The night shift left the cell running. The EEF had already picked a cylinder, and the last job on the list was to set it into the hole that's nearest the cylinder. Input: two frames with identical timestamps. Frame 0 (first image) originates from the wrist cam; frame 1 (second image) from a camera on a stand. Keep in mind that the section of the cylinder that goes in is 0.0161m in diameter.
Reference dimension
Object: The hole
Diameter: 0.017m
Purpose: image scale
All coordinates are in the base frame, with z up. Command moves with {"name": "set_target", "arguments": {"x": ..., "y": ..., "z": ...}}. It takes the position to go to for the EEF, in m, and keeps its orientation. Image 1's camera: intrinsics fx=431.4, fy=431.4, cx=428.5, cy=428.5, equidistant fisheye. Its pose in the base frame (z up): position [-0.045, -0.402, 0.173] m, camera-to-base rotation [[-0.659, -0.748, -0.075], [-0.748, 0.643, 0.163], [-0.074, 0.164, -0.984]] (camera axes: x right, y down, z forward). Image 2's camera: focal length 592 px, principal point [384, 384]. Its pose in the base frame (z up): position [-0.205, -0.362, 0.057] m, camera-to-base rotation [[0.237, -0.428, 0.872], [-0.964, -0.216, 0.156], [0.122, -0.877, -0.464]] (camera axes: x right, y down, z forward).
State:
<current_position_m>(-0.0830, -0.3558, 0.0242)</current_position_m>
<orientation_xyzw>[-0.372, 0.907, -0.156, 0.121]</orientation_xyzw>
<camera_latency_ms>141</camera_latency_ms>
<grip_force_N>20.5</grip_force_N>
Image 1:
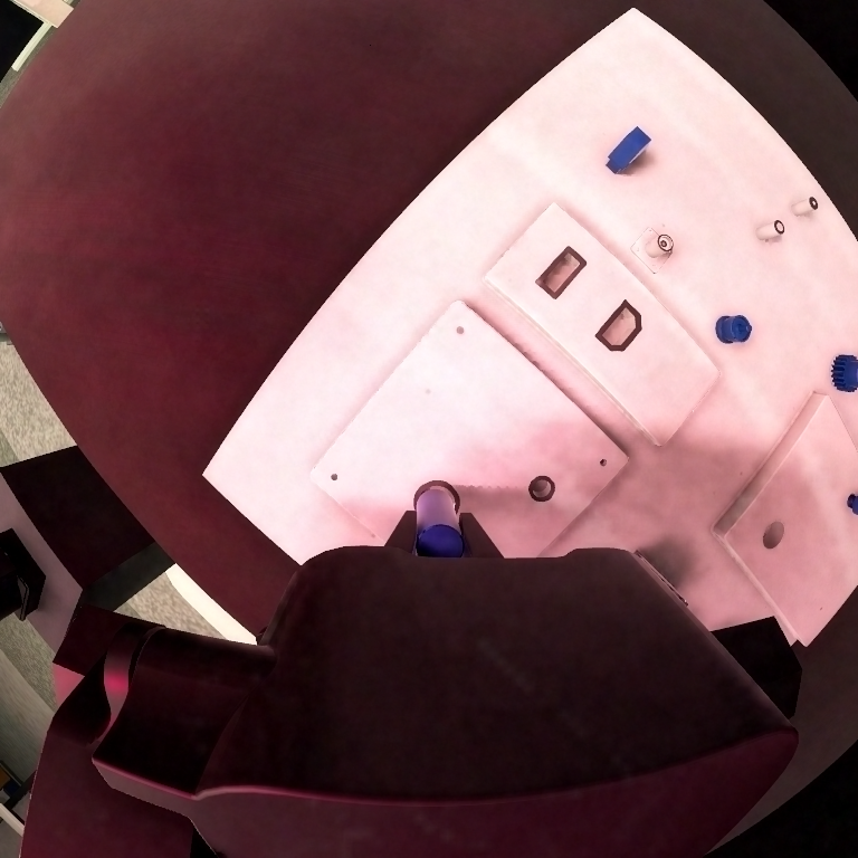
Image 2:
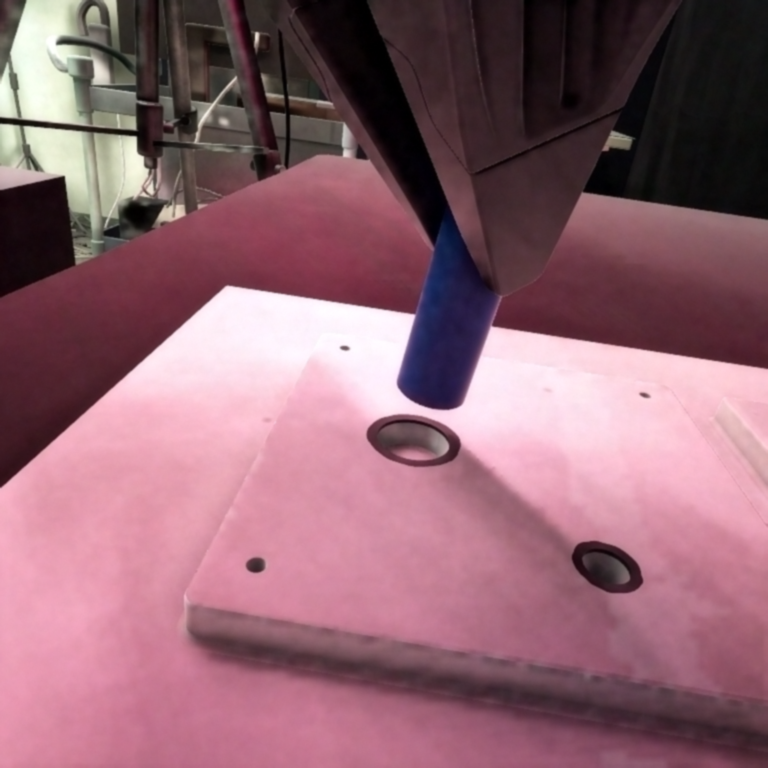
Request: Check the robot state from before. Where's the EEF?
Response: (-0.0830, -0.3558, 0.0242)
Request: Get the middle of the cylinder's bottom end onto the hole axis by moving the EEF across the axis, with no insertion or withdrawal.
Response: {"name": "set_target", "arguments": {"x": -0.0851, "y": -0.3542, "z": 0.0242}}
